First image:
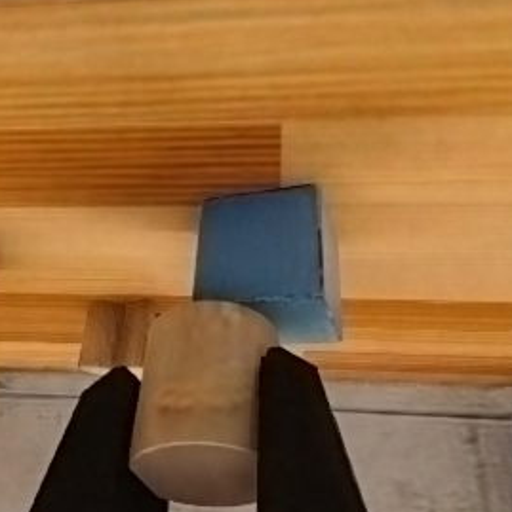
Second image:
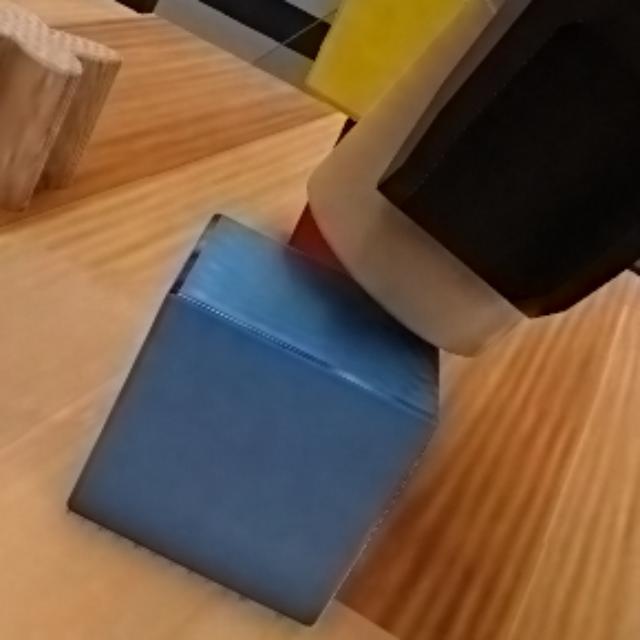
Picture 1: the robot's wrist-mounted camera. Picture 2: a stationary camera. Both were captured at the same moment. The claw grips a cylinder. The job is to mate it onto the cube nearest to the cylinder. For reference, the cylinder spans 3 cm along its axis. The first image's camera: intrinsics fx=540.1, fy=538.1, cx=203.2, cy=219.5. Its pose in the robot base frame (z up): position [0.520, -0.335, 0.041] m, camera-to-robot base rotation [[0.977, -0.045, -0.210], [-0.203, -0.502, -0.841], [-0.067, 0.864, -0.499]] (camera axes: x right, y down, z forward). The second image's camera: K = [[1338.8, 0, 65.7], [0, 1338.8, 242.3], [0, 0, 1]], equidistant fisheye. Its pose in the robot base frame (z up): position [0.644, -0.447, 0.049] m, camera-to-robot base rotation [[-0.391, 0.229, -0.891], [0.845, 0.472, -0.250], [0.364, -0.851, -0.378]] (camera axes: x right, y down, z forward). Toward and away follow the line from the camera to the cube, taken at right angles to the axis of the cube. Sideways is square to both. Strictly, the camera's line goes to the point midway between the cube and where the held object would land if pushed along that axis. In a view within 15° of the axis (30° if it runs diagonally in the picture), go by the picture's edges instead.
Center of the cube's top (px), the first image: (271, 325)
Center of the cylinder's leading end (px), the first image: (214, 339)
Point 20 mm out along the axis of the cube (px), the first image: (271, 415)
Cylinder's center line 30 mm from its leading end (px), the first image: (205, 476)
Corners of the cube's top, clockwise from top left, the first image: (188, 306), (324, 296), (345, 343), (231, 348)
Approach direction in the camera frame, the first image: [0.07, -0.86, 0.50]
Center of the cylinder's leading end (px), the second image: (400, 262)
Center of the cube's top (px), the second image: (319, 306)
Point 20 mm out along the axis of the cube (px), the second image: (401, 144)
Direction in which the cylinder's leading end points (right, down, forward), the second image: [-0.56, 0.67, 0.49]
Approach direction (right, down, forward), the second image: [-0.36, 0.85, 0.38]
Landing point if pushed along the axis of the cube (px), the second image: (381, 298)
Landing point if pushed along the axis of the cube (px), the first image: (215, 318)
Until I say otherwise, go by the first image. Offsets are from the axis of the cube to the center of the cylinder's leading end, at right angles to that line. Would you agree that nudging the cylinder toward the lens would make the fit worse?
Yes
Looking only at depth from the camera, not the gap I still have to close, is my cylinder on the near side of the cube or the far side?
It's on the near side.
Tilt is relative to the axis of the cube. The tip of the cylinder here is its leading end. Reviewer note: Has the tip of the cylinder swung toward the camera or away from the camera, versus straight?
The tip has swung 17° away from the camera.
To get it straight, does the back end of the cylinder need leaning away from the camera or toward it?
Away from the camera
